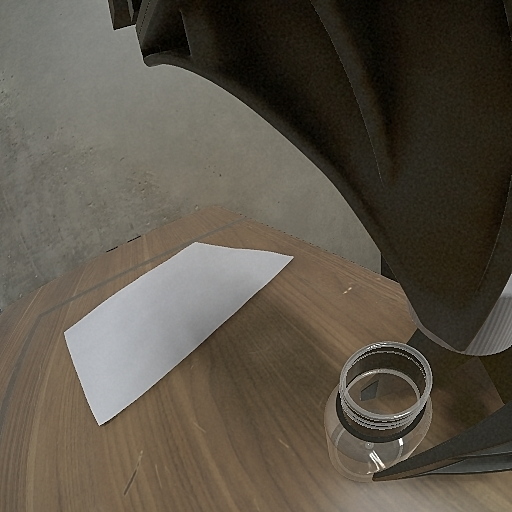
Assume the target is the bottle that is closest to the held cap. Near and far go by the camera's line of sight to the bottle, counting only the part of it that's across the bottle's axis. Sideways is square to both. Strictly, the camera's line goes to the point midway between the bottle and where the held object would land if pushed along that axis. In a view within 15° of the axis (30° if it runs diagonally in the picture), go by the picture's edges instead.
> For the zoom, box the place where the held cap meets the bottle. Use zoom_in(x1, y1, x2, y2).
zoom_in(212, 212, 512, 512)
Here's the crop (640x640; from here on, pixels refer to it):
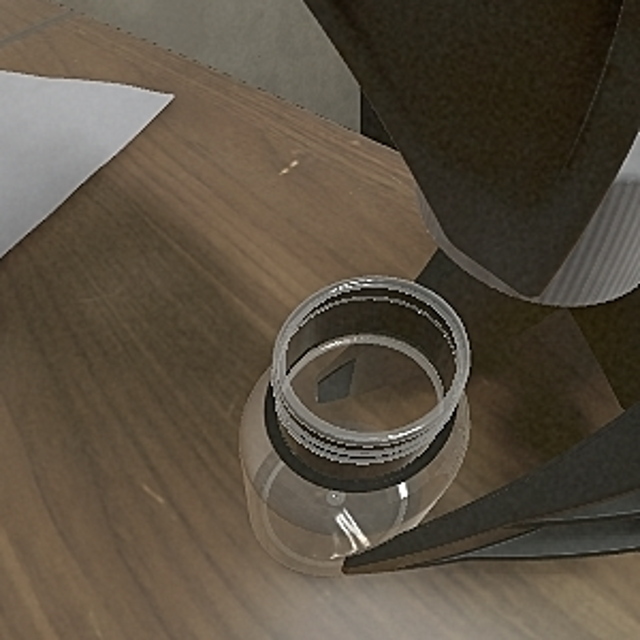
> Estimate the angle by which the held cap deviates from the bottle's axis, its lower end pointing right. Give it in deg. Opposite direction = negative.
0
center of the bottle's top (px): [373, 350]
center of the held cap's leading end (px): [550, 192]
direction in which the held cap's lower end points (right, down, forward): [0.25, 0.86, 0.45]
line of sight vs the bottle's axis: 33 degrees
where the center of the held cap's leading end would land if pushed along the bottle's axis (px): [500, 329]
